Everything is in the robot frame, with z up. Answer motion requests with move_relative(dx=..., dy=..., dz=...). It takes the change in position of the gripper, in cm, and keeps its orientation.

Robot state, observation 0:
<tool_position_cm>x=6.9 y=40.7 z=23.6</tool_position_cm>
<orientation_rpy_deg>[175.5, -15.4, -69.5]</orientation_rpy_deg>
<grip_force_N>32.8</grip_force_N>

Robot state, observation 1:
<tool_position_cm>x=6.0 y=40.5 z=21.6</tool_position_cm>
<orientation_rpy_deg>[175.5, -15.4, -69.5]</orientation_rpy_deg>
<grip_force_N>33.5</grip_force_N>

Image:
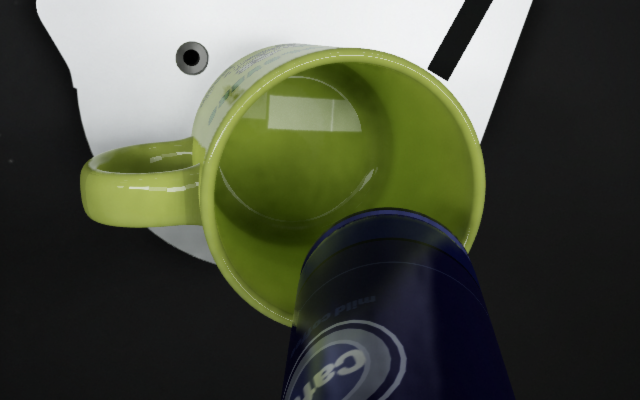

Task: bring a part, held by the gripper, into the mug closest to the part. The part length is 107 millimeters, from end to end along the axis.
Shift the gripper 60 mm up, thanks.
move_relative(dx=0.0, dy=0.0, dz=6.0)
